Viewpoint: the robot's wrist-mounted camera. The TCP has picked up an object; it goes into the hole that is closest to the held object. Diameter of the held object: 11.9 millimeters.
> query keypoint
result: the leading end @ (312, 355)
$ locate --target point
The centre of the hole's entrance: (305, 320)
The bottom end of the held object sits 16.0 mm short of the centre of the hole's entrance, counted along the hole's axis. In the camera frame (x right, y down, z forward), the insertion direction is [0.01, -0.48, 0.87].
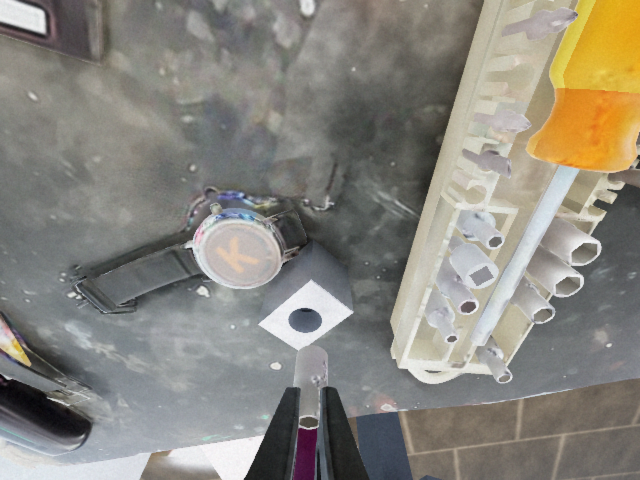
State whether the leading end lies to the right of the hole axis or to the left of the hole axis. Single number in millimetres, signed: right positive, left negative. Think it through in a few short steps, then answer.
Leading end at (312, 355), hole at (305, 320)
Gap along the axis ≈ 16.0 mm
Pushed straight in, it lands at (313, 324)
Its miss has a component of 8.4 px right
Scale that way ≈ 2.29 px/mm
Offset = 8.4 / 2.29 = 3.7 mm
So: 3.7

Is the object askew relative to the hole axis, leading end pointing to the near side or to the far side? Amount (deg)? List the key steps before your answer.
Leading end at (312, 355)
20 mm back along its center line: (309, 406)
If it were straight, that would be at (310, 406)
The difference has a component of 0.1 px to the near side
At about 1.81 px/mm, that's 0.1 / 1.81 = 0.1 mm
Its back end leans asin(0.1 / 20) = 0° that way
So: 0°

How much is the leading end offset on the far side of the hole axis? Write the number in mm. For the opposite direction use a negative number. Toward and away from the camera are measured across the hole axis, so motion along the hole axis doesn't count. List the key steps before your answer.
Leading end at (312, 355), hole at (305, 320)
Gap along the axis ≈ 16.0 mm
Pushed straight in, it lands at (313, 324)
Its miss has a component of 3.3 px to the far side
Scale that way ≈ 1.68 px/mm
Offset = 3.3 / 1.68 = 2.0 mm
So: 2.0

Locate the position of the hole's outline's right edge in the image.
(322, 321)

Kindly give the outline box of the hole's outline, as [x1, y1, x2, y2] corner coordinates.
[288, 307, 322, 332]

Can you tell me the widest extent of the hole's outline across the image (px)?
34

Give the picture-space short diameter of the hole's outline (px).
25

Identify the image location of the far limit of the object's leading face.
(311, 365)

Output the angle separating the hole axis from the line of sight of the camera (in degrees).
45

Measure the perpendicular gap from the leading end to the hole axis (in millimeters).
4.2
